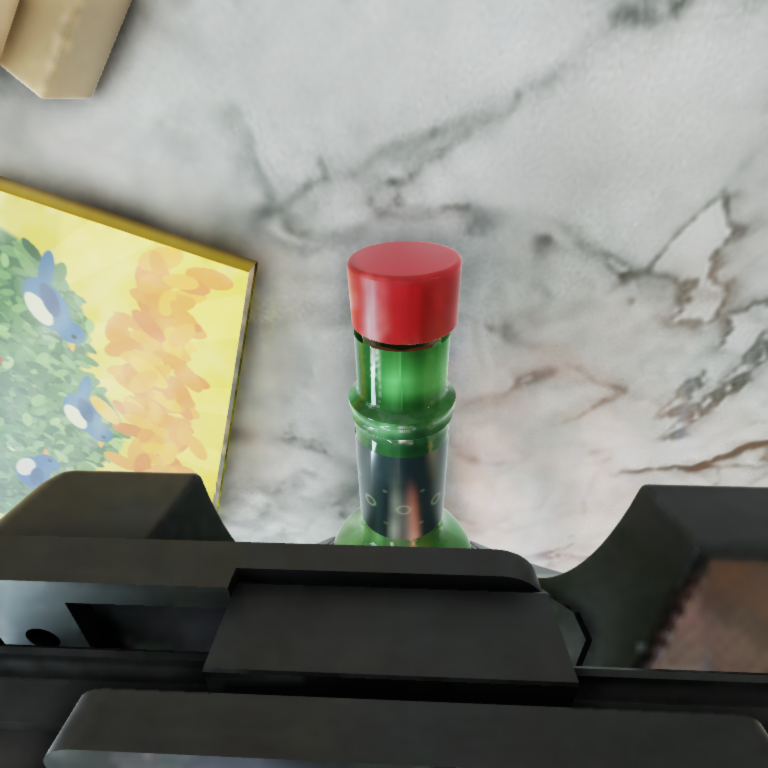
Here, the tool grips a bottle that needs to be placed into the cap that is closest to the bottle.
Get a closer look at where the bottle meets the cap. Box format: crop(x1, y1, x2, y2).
crop(250, 180, 650, 580)
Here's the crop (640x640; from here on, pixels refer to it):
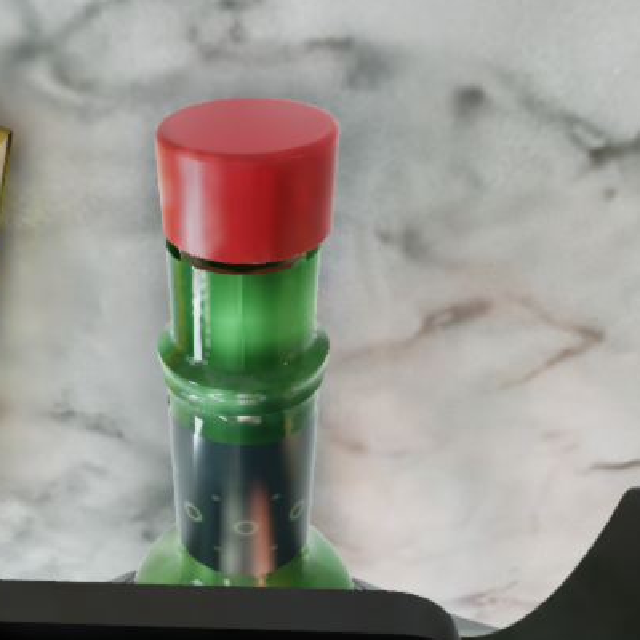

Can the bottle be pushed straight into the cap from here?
Not yet. Swing the bottle's tail end 4° away from the camera, pivoting on its leading end. Shift the bottle 0.6 mm right and 2.1 mm toward the camera. Then slide it straight in.

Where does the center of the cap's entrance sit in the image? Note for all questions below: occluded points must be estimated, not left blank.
[247, 221]

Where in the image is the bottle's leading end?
[243, 240]

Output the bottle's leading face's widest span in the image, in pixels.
154 px

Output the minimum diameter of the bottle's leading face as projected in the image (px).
63 px

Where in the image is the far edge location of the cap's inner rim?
[246, 188]

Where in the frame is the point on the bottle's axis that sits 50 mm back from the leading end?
[243, 489]

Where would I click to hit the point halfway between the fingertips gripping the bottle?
[237, 589]

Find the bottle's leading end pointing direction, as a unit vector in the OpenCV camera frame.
[-0.02, -0.85, -0.52]

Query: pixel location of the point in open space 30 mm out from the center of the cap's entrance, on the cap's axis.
[248, 386]

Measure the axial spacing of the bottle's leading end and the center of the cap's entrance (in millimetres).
3.9 mm

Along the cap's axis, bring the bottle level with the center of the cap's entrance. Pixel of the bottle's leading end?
[242, 215]
